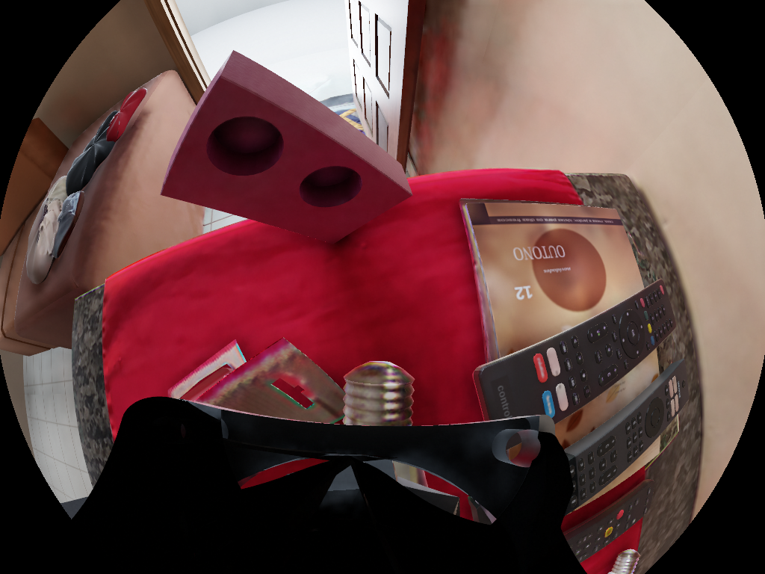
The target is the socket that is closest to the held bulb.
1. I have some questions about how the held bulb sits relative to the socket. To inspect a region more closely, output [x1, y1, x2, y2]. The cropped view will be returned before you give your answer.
[120, 130, 510, 520]
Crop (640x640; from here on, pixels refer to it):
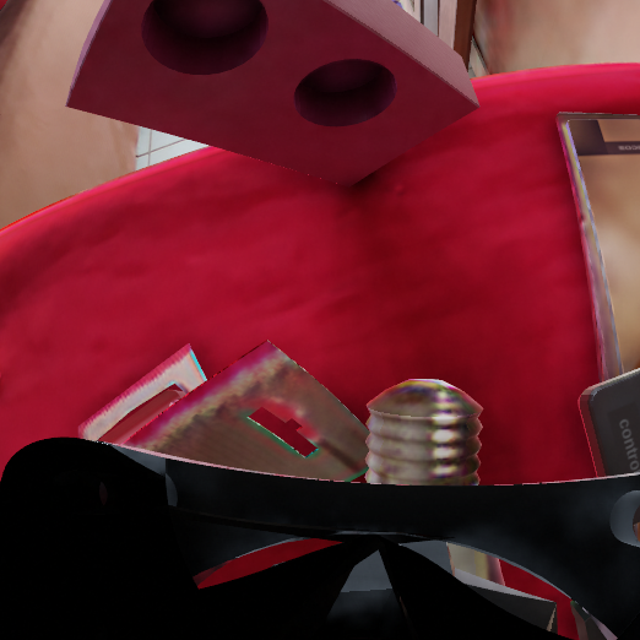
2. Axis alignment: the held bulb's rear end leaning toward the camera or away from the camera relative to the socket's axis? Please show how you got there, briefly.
If it were straight, the held bulb would be seen about 89° from end-on
It's seen about 96° from end-on
Its rear end leans 96 - 89 = 7° away from the camera, so its leading end points toward the camera
Final answer: away
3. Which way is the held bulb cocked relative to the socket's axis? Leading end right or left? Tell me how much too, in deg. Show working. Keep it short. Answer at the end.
Leading end at (425, 380)
20 mm back along its center line: (422, 465)
If it were straight, that would be at (445, 465)
The difference has a component of 22.4 px left
At about 4.43 px/mm, that's 22.4 / 4.43 = 5.1 mm
Its rear end leans asin(5.1 / 20) = 15° that way, so its leading end points right
Final answer: 15° right
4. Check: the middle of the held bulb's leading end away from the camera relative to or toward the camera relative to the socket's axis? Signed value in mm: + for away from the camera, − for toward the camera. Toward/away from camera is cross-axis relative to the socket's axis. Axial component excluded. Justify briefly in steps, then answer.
Leading end at (425, 380), socket at (345, 95)
Gap along the axis ≈ 80.8 mm
Pushed straight in, it lands at (362, 92)
Its miss has a component of 0.2 px away from the camera
Scale that way ≈ 2.16 px/mm
Offset = 0.2 / 2.16 = 0.1 mm
Final answer: +0.1
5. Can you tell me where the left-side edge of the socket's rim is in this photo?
(294, 107)
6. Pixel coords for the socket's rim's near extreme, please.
(338, 60)
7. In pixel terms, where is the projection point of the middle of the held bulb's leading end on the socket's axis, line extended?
(404, 385)
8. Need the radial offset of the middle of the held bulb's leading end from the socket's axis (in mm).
4.9
